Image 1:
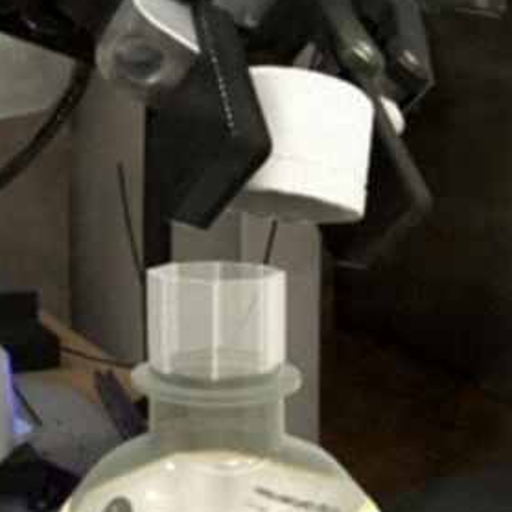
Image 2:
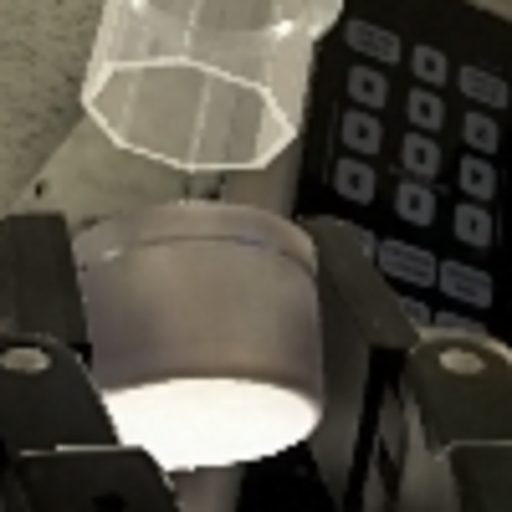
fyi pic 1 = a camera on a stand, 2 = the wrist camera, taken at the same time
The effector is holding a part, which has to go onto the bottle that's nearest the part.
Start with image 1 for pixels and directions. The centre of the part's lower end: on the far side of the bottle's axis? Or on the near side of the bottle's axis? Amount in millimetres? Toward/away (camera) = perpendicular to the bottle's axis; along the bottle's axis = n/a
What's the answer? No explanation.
7.6 mm to the near side
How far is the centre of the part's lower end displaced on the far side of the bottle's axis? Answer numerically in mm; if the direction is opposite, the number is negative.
-7.6
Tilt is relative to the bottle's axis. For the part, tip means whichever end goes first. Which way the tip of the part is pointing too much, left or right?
It points too much to the left.
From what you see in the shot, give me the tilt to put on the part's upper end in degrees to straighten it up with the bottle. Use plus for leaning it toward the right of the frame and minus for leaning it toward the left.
-9°
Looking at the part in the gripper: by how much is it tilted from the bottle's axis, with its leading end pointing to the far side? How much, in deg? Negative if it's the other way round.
-11
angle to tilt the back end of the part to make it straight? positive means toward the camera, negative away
+11°
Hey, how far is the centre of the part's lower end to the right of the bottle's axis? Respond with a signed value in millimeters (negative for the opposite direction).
10.8
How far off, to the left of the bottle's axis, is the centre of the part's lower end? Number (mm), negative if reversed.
-10.8
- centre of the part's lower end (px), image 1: [274, 209]
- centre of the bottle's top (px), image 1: [215, 271]
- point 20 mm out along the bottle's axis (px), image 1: [217, 166]
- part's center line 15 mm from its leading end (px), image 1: [288, 129]
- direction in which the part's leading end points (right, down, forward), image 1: [-0.14, 0.97, -0.21]
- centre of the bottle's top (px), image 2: [187, 118]
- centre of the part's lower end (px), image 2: [187, 261]
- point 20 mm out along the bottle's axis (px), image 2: [153, 268]
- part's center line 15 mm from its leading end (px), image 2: [192, 374]
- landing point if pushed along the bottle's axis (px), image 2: [205, 172]
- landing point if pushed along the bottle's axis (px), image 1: [273, 278]
